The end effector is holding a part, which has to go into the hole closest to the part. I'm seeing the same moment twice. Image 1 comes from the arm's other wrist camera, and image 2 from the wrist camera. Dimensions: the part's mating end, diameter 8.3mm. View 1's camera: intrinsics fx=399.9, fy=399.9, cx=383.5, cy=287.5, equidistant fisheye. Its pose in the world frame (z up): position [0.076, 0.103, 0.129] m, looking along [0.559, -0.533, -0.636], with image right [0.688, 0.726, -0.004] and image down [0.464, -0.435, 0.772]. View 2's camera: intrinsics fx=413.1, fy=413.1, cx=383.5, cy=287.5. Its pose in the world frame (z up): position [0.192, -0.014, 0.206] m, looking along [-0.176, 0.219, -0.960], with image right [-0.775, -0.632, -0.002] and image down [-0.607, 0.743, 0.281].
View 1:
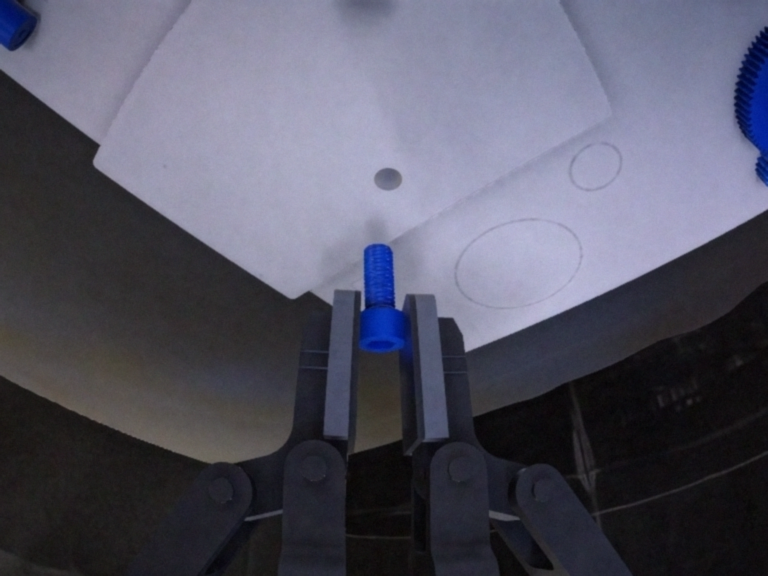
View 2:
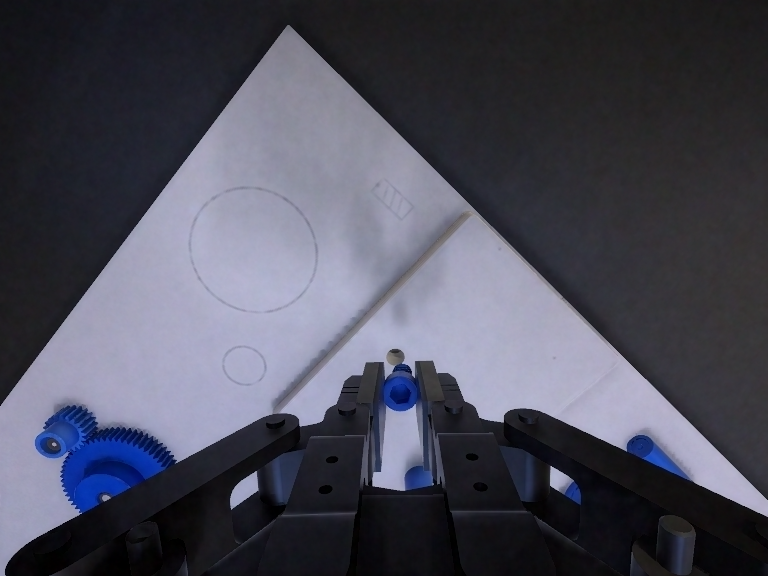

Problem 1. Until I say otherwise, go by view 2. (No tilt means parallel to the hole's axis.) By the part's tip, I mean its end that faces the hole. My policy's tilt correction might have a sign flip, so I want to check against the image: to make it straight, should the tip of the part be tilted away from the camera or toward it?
The tip should be tilted toward the camera.

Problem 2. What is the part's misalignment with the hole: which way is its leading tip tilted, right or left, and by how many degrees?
Right, 3 degrees

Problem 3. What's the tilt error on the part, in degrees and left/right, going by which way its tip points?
3° right

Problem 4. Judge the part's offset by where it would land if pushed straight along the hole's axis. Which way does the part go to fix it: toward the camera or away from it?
Away from the camera, 5.9 mm.

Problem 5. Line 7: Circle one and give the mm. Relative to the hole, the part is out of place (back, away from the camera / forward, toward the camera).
Forward, toward the camera, 5.9 mm
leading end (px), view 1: (378, 251)
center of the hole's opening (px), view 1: (388, 179)
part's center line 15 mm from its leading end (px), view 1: (380, 298)
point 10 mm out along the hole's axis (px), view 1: (388, 198)
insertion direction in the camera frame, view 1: [0.00, -0.77, 0.64]
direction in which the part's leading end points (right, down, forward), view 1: [-0.04, -0.89, 0.45]
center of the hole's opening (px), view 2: (395, 357)
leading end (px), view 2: (402, 372)
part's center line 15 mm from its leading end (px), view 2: (401, 383)
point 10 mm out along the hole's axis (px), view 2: (395, 366)
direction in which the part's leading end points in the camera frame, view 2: [0.07, -0.07, 0.99]
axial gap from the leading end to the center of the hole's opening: 27.5 mm
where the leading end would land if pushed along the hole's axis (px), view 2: (399, 345)
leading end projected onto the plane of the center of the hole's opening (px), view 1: (379, 193)
